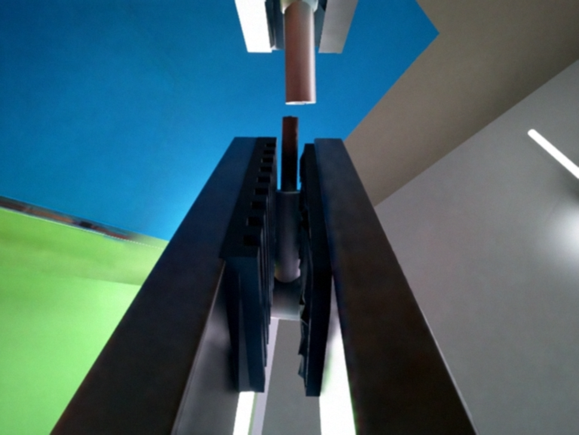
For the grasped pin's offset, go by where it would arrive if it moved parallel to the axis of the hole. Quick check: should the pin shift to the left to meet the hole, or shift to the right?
It should shift to the right.
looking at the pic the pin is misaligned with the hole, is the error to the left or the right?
to the left
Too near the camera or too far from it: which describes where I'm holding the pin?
Too near the camera.
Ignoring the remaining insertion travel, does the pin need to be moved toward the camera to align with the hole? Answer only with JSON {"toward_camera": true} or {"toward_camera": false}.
{"toward_camera": false}
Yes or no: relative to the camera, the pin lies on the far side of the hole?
No
